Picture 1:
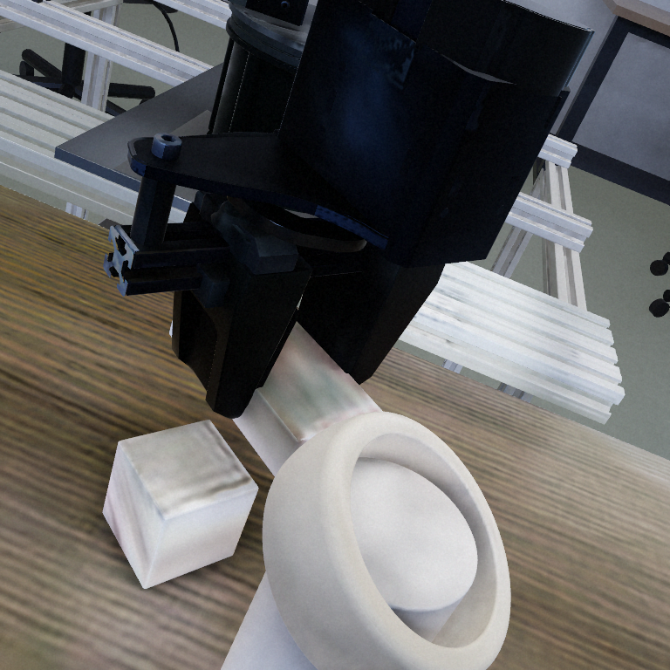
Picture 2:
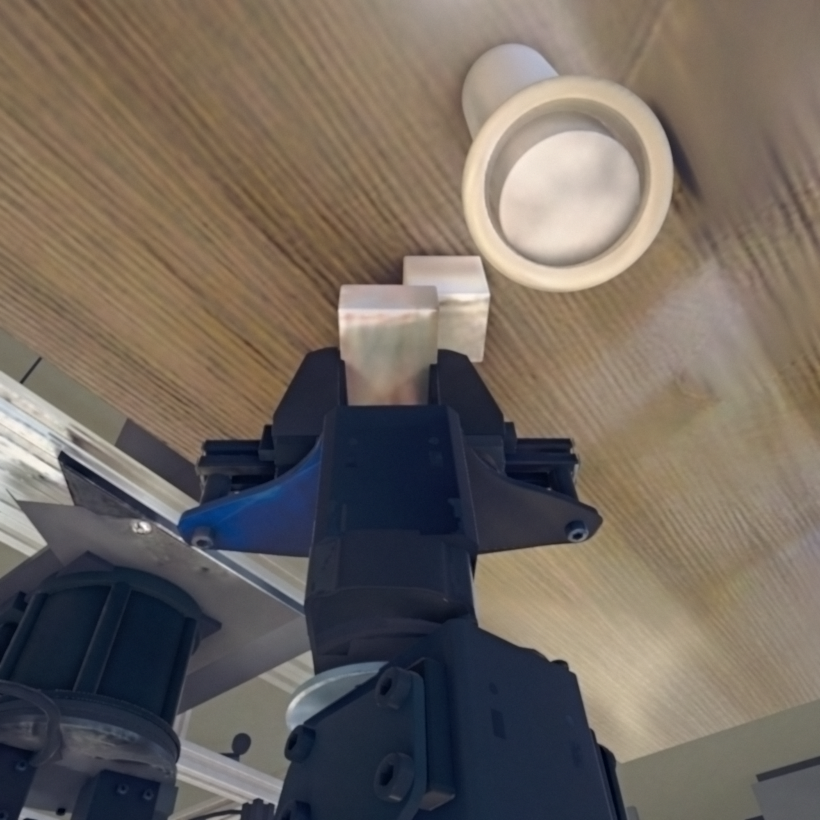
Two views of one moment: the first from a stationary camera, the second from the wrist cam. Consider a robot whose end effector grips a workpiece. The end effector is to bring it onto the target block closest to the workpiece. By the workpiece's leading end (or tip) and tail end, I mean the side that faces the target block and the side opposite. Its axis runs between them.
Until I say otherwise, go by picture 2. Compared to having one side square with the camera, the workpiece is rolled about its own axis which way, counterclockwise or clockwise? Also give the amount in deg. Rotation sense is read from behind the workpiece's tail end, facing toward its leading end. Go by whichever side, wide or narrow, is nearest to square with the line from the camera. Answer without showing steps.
Clockwise, 1°

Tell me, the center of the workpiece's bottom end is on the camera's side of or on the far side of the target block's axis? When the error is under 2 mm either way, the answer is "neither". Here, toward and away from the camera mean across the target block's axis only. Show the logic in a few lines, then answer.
Picture 2: leading end at (388, 365), target block at (445, 330)
Picture 1: leading end at (264, 393), target block at (189, 463)
Let g be the gap along the axis, d the offset away from picture 2's camera, and s the offset to the right in picture 2
s ≈ -20.1 mm
In picture 2 it looks 8.7 mm out along the axis: 0.54 g + 0.84 d + 0.07 s = 8.7
In picture 1 it looks 13.8 mm across the axis (right is positive): -0.71 d - 0.7 s = 13.8
Solving: g = 18.1 mm, d = 0.4 mm
Answer: neither

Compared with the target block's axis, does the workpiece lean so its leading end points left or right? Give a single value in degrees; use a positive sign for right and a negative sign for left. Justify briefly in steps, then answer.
Leading end at (388, 365)
10 mm back along its center line: (388, 383)
If it were straight, that would be at (389, 383)
The difference has a component of 0.1 px left
At about 3.15 px/mm, that's 0.1 / 3.15 = 0.0 mm
Its tail end leans asin(0.0 / 10) = 0° that way
Answer: 0

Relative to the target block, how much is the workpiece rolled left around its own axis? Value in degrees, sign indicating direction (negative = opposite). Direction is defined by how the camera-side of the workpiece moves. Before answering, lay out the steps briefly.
Across its leading end, its midline runs from (344, 365) to (432, 365)
Matched to the target block, that would run from (344, 365) to (432, 365)
So it's rolled about 0°
Answer: 0
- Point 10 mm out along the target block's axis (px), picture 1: (197, 436)
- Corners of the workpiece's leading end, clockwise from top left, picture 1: (167, 333), (252, 322), (368, 458), (279, 486)
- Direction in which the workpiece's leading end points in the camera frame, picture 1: [-0.32, 0.78, 0.53]
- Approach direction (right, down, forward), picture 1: [-0.31, 0.79, 0.53]
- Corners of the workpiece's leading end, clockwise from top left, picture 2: (341, 283), (436, 284), (428, 433), (348, 433)
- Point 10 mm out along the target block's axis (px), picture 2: (447, 346)
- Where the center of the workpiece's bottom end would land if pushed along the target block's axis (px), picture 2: (388, 335)
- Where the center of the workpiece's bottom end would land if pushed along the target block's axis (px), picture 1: (247, 440)
